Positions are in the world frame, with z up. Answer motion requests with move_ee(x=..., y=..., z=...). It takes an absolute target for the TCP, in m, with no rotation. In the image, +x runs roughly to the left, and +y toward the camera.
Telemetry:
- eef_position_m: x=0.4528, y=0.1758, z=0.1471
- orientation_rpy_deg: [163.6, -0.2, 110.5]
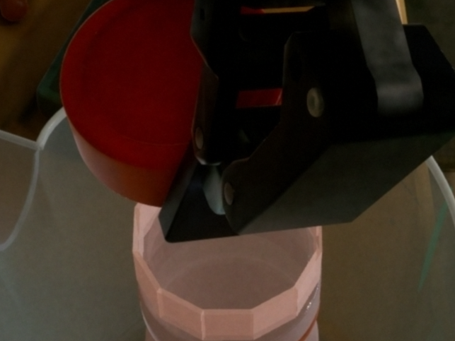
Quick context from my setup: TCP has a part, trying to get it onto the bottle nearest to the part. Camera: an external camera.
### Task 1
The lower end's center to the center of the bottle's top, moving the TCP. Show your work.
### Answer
Now at x=0.4528, y=0.1758, z=0.1471
Move by x=-0.0119, y=0.0189, z=-0.0226
x: 0.4528 - 0.0119 = 0.4409
y: 0.1758 + 0.0189 = 0.1947
z: 0.1471 - 0.0226 = 0.1245
So: move_ee(x=0.4409, y=0.1947, z=0.1245)
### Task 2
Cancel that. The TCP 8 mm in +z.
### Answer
move_ee(x=0.4528, y=0.1758, z=0.1551)
